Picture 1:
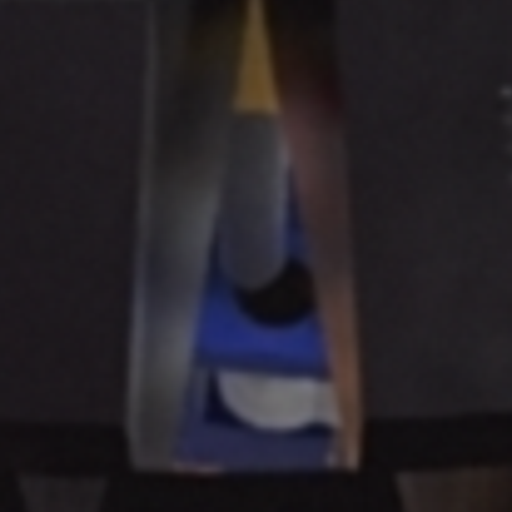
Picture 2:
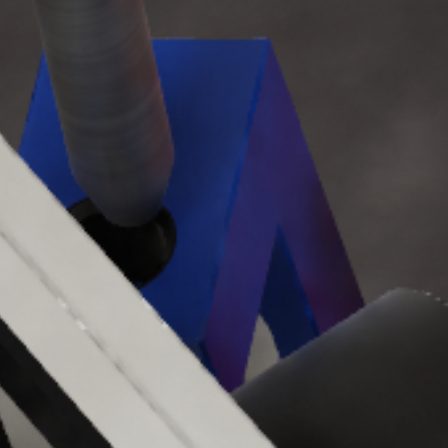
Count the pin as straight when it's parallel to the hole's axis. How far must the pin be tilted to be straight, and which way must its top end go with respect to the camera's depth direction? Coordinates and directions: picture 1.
6 degrees, top end toward the camera
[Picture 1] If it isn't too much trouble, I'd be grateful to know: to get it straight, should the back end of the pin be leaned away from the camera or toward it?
Toward
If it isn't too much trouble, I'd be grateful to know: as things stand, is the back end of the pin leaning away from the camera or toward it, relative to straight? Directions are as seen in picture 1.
Away
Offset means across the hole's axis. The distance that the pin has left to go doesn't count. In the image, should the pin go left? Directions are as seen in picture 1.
No
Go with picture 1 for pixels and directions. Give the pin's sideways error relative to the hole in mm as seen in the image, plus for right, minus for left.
-2.5 mm
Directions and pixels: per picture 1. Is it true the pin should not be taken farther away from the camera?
Yes
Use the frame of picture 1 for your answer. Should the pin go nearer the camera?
Yes
